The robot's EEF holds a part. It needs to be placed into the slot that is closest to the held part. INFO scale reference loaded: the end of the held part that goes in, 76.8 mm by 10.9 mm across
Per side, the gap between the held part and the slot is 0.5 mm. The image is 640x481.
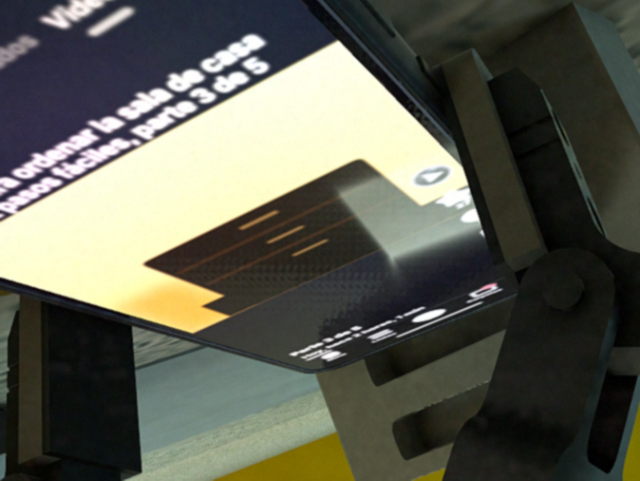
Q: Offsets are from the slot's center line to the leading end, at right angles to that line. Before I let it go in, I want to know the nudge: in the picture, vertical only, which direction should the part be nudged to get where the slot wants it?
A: Down
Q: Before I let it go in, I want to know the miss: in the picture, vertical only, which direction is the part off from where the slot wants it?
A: Up
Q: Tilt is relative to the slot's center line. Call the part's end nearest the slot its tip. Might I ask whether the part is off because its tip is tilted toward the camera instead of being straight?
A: No
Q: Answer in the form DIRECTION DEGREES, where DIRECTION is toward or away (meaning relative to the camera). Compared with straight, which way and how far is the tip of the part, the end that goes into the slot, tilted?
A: away 13
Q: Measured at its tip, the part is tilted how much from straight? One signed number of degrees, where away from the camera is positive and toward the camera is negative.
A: +13°
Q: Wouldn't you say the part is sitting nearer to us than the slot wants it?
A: No
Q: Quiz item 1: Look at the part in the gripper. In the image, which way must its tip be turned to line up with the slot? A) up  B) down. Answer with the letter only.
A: A
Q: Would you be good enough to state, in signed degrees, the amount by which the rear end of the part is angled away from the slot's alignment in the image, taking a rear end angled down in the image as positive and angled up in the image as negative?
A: -15°
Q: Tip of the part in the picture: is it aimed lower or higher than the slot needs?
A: lower
